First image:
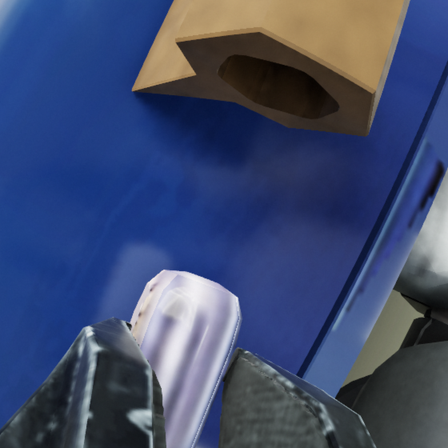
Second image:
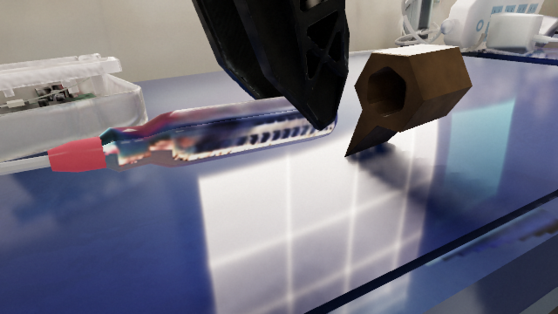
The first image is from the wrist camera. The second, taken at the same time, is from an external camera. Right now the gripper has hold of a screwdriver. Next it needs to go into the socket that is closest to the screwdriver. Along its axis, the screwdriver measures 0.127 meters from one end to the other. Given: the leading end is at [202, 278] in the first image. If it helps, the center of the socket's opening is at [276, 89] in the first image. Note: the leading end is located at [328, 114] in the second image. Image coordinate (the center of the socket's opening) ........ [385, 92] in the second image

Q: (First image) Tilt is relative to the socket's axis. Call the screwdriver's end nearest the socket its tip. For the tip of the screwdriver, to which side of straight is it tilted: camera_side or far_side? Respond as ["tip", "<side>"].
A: ["tip", "far_side"]
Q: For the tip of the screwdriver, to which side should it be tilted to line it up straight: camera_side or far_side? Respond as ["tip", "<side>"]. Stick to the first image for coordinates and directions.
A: ["tip", "camera_side"]
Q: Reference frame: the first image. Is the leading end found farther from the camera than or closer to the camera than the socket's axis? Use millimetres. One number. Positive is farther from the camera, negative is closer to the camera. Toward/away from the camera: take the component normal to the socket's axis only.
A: 2.6
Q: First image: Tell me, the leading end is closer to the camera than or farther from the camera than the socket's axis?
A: Farther
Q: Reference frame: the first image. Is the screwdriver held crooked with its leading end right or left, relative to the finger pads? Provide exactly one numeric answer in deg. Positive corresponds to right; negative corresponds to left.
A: -1
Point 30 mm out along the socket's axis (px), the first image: [211, 257]
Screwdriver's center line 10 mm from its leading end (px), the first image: [181, 334]
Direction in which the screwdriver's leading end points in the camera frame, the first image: [0.35, -0.94, 0.03]
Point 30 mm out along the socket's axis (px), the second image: [334, 105]
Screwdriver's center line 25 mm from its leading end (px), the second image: [273, 123]
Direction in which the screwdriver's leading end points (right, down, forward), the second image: [0.83, -0.20, 0.52]
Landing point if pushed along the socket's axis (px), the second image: [385, 98]
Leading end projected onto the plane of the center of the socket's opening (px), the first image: [274, 94]
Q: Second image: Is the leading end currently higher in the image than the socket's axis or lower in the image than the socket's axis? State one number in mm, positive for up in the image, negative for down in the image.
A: -2.6
